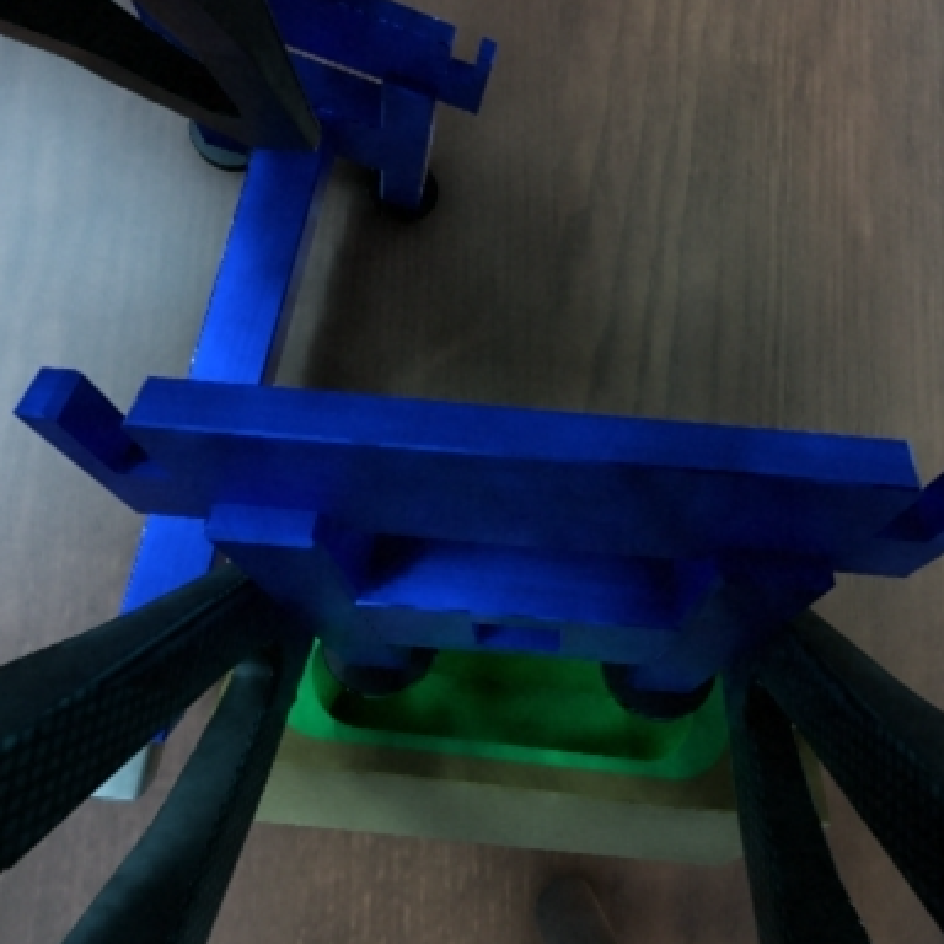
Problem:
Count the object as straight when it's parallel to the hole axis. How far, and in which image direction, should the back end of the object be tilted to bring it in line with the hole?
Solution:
4° to the right

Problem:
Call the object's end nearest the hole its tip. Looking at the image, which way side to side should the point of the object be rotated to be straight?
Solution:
Left

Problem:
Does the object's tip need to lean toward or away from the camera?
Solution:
It needs to lean toward the camera.

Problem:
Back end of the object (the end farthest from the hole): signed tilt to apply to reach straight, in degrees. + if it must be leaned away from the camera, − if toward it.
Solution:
12°

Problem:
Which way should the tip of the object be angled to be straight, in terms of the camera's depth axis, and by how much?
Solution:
Toward the camera, 12°

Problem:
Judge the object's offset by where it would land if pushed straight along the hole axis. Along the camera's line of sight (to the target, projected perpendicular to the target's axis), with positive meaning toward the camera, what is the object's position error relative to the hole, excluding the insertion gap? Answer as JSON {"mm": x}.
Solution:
{"mm": -2}

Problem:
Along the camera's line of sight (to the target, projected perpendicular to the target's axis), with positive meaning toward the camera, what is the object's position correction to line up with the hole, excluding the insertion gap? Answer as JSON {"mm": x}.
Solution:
{"mm": 2}
